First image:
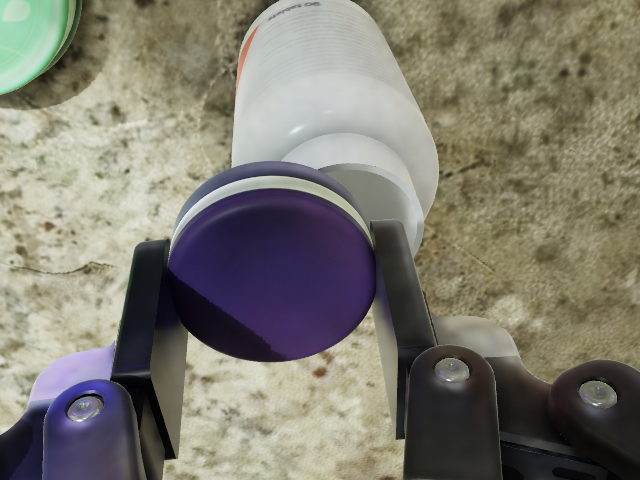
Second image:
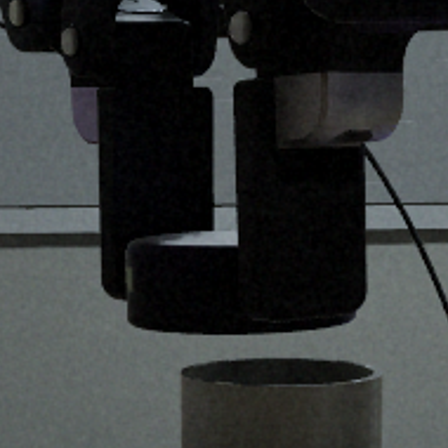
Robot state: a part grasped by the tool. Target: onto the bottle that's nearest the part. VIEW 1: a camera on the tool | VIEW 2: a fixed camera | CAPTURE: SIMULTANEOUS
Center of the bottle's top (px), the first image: (345, 233)
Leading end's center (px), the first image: (272, 246)
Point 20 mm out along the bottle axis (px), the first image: (357, 290)
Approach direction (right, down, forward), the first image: [-0.08, -0.56, 0.83]
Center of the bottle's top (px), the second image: (281, 371)
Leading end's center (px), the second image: (241, 320)
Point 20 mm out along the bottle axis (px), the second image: (282, 251)
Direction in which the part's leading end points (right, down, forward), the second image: [0.02, 0.98, 0.21]
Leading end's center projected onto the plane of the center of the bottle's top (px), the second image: (241, 359)
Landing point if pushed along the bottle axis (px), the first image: (271, 227)
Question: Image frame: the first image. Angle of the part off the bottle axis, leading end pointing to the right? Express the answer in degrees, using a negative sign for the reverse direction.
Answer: 0.2
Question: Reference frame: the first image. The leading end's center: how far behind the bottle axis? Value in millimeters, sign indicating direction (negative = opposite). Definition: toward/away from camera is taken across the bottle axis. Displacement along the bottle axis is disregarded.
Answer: -3.6
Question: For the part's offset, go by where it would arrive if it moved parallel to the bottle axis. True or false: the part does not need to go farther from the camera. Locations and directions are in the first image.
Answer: False
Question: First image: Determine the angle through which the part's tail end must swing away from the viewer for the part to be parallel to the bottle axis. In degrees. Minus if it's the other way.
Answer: -1.2
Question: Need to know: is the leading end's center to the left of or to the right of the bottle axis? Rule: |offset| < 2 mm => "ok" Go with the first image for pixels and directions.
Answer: Left
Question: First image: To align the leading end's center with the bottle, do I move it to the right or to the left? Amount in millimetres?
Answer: 15.6 mm right
